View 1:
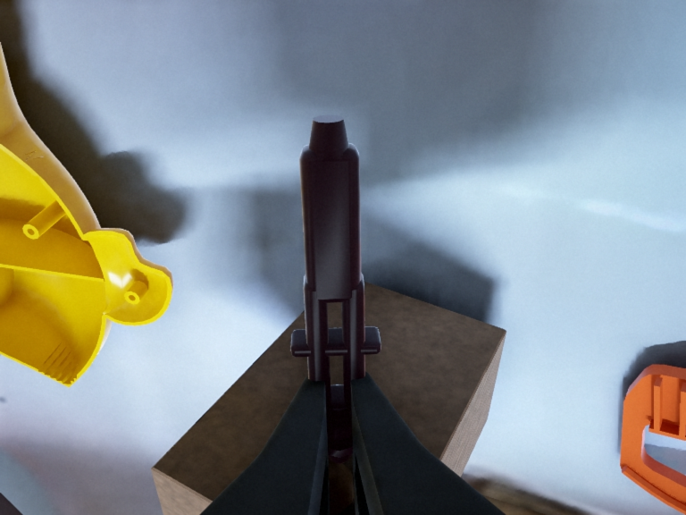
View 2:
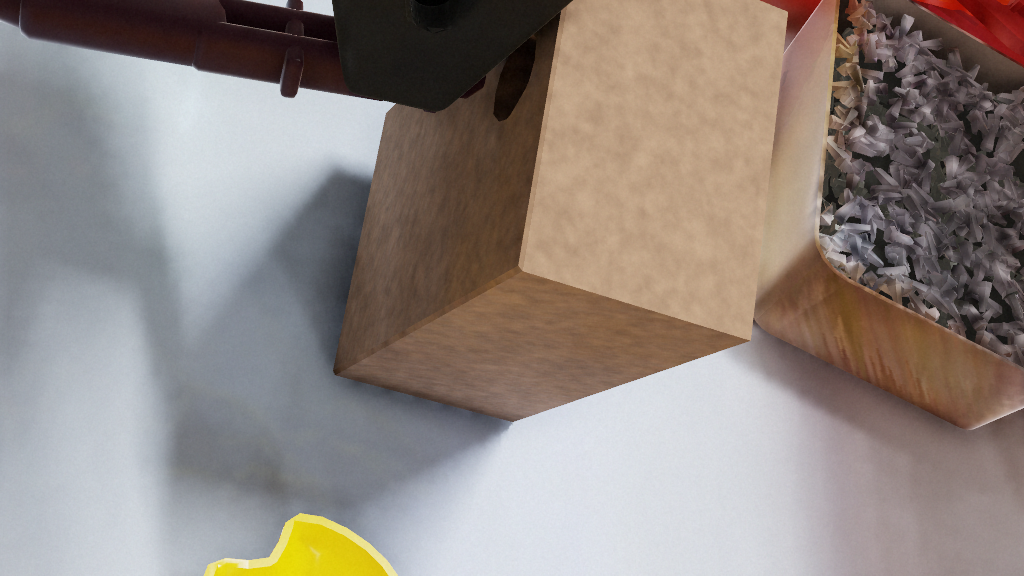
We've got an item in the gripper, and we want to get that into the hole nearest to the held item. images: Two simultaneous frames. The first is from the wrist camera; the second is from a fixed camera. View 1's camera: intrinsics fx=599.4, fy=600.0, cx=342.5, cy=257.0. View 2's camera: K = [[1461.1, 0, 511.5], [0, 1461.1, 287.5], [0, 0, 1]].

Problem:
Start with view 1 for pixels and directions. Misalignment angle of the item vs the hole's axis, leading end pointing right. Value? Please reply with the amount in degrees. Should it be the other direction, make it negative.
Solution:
2
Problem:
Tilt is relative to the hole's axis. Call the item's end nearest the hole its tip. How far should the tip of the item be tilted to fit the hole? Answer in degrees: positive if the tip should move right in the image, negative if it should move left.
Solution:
-2°
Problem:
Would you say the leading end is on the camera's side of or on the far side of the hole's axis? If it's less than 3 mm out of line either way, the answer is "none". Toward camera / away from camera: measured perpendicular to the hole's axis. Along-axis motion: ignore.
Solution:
Far side
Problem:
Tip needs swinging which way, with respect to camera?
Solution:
Away from the camera.
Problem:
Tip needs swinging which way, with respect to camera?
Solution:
Away from the camera.
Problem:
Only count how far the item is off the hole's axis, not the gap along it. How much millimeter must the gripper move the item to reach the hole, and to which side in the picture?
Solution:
3.2 mm to the left
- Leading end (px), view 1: [339, 459]
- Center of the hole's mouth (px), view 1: [323, 486]
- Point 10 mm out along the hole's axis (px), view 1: [322, 453]
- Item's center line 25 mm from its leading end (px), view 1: [336, 351]
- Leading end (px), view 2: [483, 80]
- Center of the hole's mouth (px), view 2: [514, 76]
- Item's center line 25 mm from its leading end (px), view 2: [306, 49]
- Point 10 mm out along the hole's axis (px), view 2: [448, 53]
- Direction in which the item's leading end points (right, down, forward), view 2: [0.96, 0.13, 0.26]
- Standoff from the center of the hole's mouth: 2.5 mm
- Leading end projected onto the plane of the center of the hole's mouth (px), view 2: [499, 85]
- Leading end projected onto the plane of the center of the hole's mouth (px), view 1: [339, 467]
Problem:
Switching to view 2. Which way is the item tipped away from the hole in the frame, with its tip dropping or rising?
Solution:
rising
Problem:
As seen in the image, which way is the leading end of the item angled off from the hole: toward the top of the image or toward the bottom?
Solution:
top
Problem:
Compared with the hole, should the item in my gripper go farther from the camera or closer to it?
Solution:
It should go closer to the camera.
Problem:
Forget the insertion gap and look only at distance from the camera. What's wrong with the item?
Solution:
Too far from the camera.
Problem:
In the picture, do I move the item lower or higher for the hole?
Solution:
Move it higher in the picture.
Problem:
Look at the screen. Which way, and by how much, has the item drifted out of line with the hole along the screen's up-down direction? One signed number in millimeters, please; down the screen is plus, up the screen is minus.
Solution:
+1.8 mm
